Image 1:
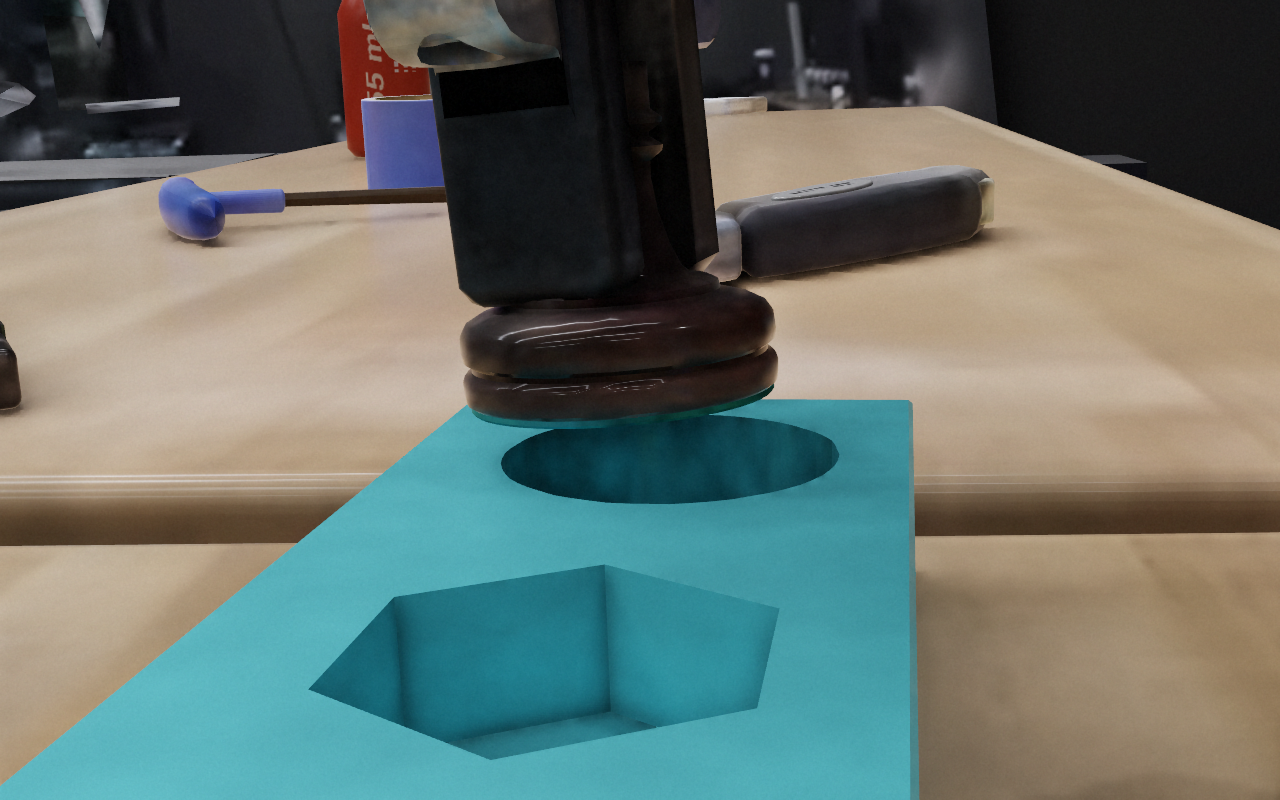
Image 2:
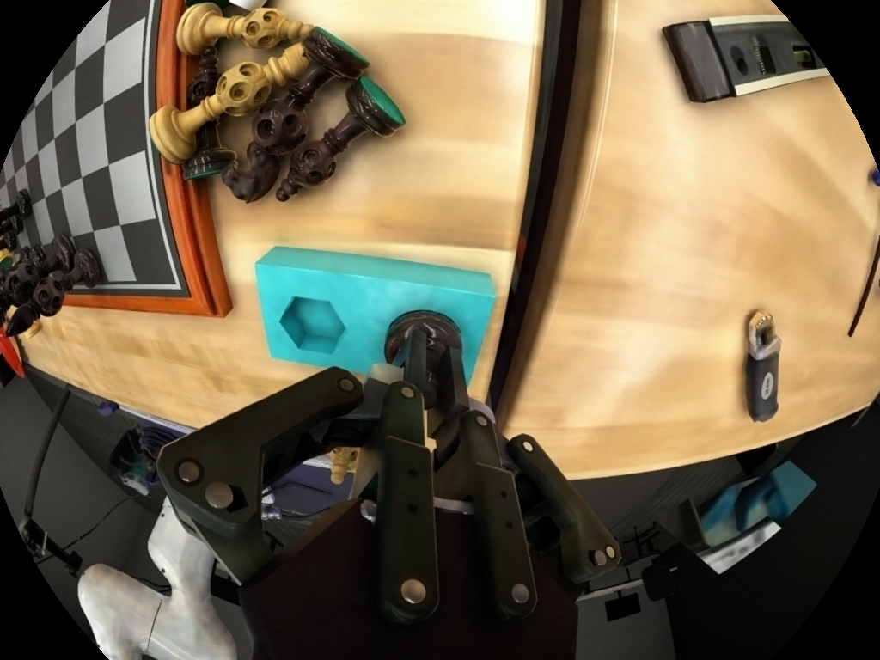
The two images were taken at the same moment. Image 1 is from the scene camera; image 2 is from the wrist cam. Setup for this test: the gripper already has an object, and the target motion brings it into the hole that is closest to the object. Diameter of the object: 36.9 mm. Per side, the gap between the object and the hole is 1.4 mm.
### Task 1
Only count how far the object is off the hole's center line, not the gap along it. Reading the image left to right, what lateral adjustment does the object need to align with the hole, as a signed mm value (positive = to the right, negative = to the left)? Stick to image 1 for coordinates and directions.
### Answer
+5 mm

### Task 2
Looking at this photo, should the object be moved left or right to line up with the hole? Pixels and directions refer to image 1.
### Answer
It should be moved right.

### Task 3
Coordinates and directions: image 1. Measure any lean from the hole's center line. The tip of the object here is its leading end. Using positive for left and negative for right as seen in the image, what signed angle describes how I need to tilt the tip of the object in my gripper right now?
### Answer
3°

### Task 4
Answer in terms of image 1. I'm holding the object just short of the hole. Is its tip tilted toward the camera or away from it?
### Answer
Toward the camera.
